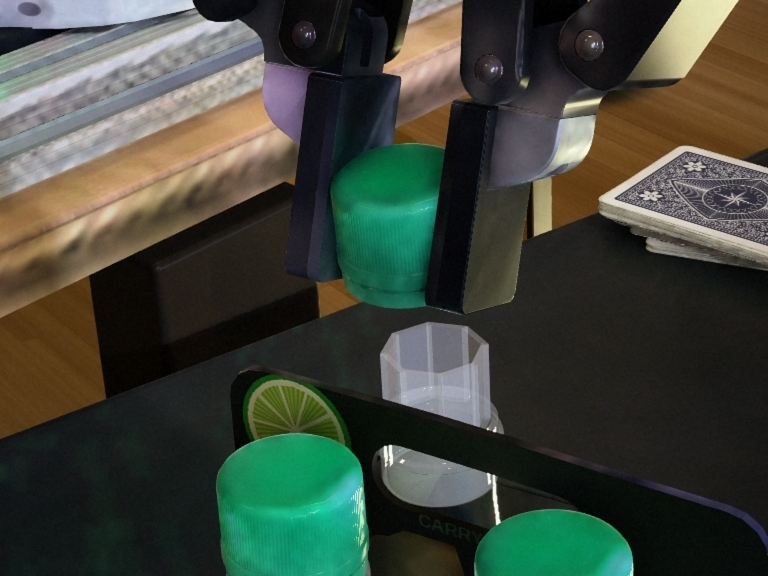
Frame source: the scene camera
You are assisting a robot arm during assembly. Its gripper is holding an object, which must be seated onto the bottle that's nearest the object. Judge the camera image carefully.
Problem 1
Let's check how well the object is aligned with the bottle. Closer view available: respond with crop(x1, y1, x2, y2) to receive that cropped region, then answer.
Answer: crop(210, 80, 650, 520)
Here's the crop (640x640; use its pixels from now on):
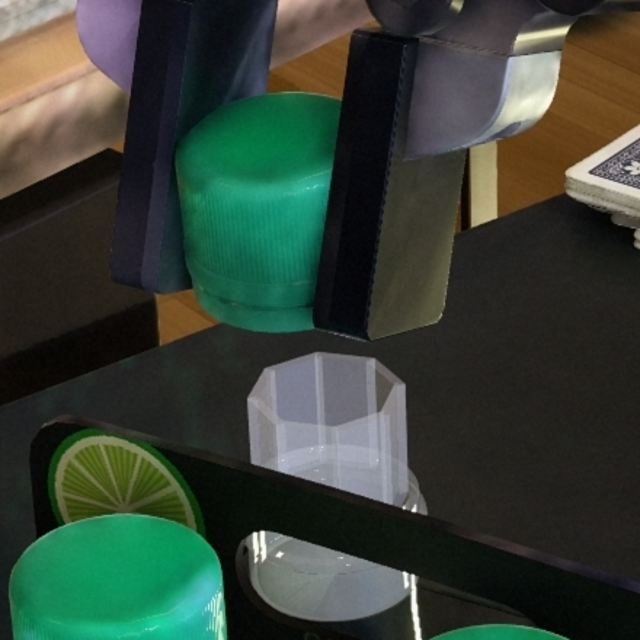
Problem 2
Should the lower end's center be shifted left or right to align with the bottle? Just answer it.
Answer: right
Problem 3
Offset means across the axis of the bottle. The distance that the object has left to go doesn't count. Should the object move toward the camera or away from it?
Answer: away
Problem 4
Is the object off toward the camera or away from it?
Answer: toward
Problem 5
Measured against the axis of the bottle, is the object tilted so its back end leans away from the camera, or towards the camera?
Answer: towards
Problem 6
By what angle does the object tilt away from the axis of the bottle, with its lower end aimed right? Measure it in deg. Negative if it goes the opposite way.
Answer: 3
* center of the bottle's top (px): [326, 391]
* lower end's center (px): [292, 278]
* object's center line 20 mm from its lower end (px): [276, 142]
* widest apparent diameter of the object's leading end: 198 px
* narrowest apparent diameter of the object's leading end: 104 px
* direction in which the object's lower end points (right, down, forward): [0.10, 0.84, 0.53]
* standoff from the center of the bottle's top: 21 mm
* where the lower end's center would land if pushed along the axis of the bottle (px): [298, 418]
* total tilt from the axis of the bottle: 5 degrees
